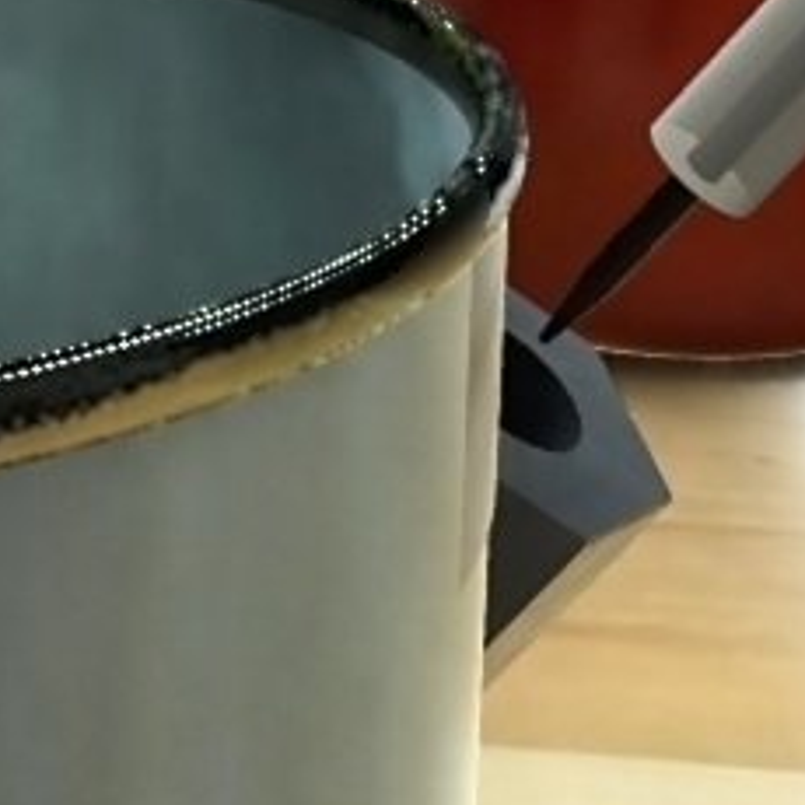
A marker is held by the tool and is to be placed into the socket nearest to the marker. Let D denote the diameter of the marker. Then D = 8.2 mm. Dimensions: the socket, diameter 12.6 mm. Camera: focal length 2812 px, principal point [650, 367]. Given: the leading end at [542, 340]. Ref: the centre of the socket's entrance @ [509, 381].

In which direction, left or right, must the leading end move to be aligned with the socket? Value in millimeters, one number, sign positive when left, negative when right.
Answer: -0.2
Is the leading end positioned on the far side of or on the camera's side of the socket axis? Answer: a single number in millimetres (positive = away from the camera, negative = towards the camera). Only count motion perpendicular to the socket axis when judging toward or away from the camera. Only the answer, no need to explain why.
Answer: -3.7
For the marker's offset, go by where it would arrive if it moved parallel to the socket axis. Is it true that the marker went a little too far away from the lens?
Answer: No
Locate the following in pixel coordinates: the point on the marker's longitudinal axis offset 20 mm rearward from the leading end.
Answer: [743, 124]
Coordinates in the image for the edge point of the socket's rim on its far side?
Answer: [535, 352]
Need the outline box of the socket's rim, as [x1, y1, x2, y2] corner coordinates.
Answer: [433, 311, 582, 453]
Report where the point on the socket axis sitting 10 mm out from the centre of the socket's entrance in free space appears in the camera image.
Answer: [603, 279]
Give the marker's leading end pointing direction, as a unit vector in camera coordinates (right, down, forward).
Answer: [-0.64, 0.66, 0.39]
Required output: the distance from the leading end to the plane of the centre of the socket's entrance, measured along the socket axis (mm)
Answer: 5.5 mm
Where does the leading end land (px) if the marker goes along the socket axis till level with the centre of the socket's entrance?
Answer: [490, 397]
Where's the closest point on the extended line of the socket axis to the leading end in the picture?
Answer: [560, 326]
